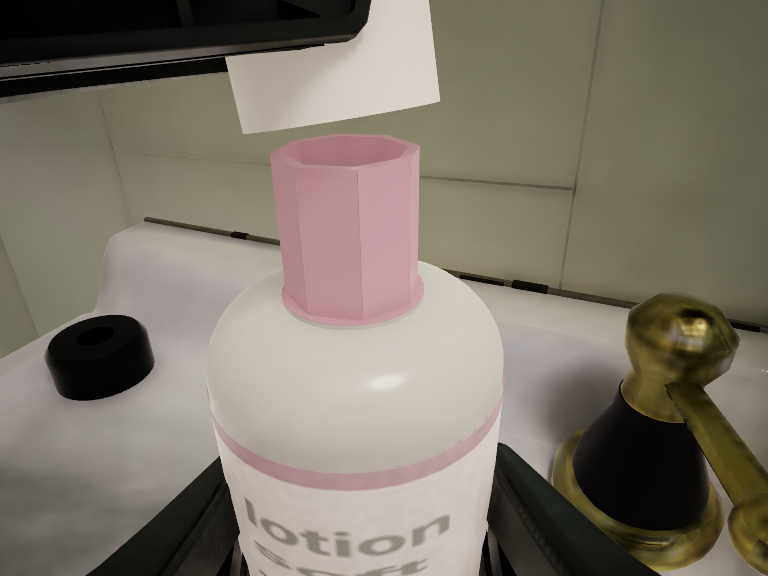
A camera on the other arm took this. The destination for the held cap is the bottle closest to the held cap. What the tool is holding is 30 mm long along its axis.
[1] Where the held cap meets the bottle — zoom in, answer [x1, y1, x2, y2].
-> [170, 0, 500, 330]
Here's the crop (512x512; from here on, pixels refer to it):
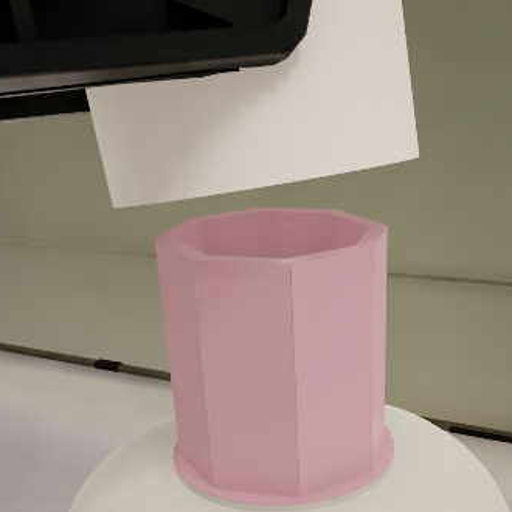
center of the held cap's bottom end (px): (266, 181)
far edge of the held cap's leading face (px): (269, 177)
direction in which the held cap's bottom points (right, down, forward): [0.15, 0.93, 0.33]
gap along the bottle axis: 4.0 mm
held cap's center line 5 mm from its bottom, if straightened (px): (262, 111)
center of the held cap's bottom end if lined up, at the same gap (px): (268, 180)
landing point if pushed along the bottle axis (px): (269, 232)

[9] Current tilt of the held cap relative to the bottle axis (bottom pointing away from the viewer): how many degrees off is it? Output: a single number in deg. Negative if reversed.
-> -9

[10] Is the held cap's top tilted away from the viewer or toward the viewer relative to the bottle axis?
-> away

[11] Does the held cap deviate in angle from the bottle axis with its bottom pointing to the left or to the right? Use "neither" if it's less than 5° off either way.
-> right

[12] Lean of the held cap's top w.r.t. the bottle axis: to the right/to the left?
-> left
